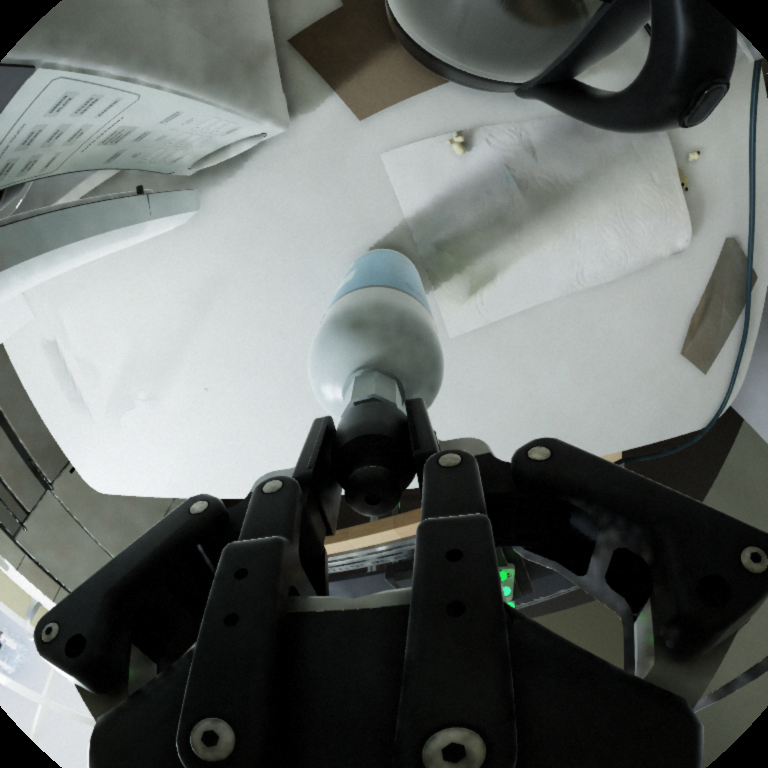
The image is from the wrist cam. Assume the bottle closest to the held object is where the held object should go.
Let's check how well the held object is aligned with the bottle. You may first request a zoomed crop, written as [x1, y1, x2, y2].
[250, 320, 500, 570]
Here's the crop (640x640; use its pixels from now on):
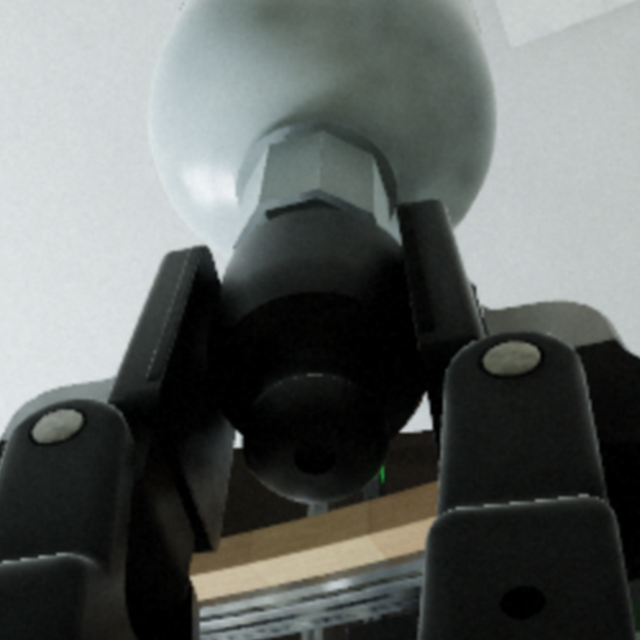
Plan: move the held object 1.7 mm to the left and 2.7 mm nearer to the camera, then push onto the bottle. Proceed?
Not yet. Tilt the held object's tail end 12.4° further from the camera, pivoting on its leading end. Then make that move, and push it straight on.
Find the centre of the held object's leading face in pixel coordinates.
(320, 296)
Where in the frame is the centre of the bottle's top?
(311, 254)
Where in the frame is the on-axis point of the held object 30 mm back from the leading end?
(316, 421)
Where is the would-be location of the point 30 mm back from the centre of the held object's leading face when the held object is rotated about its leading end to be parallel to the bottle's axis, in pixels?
(310, 463)
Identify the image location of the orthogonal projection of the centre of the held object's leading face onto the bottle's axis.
(309, 280)
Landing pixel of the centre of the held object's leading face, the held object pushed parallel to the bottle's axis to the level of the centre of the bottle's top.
(322, 270)
